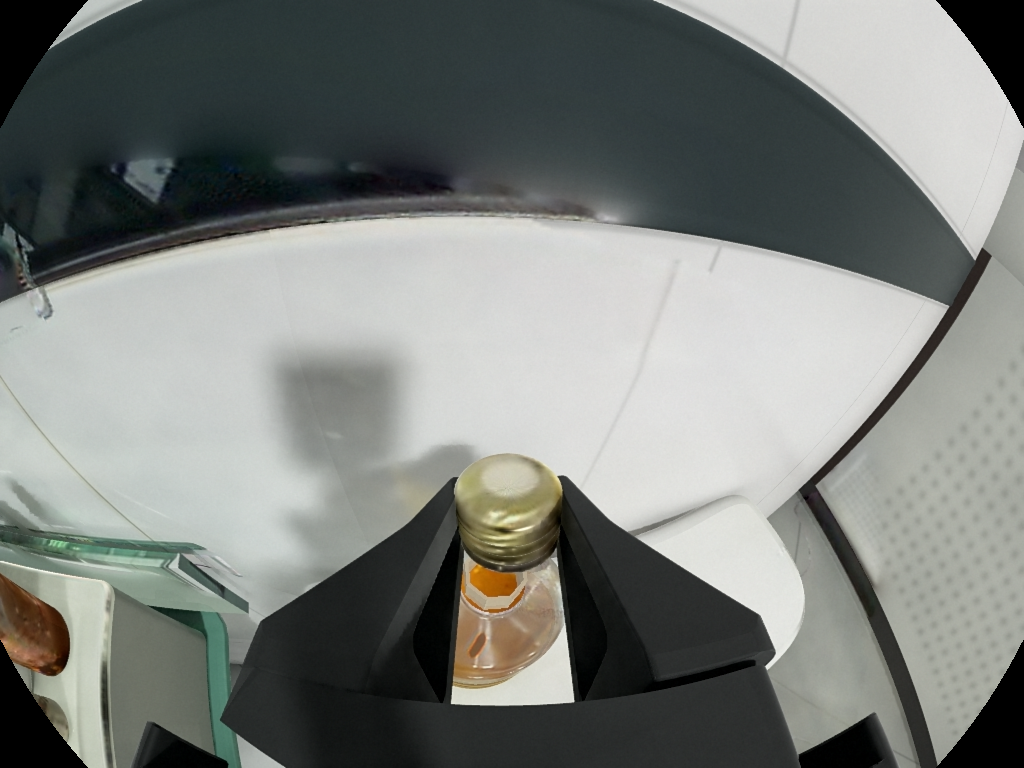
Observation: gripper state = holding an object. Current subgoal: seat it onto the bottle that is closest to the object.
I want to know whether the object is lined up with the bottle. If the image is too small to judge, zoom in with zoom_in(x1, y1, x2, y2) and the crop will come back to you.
zoom_in(390, 450, 610, 670)
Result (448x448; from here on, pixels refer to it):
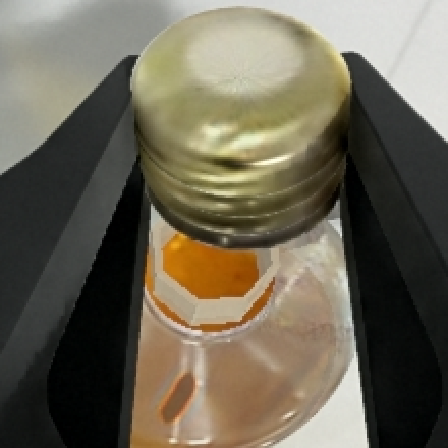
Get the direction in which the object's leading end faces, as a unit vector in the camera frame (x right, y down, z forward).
[-0.01, 0.83, 0.55]
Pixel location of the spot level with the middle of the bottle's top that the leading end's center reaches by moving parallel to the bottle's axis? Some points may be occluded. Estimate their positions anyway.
(218, 239)
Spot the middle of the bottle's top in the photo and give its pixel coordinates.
(216, 248)
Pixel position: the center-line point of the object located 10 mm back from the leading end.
(244, 120)
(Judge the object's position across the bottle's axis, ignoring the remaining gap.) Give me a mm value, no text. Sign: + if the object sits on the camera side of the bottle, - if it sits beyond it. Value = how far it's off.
-1.7
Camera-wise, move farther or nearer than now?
Nearer
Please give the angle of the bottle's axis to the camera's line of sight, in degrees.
19 degrees
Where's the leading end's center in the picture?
(243, 163)
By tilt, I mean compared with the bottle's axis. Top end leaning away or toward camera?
away
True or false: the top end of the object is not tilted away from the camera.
False
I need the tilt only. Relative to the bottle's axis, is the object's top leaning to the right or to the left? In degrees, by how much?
left, 10 degrees
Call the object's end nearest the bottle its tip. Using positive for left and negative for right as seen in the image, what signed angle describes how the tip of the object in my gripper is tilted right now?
-10°
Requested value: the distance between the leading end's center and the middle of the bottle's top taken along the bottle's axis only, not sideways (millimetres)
34.1 mm
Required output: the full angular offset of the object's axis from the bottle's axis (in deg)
13 degrees
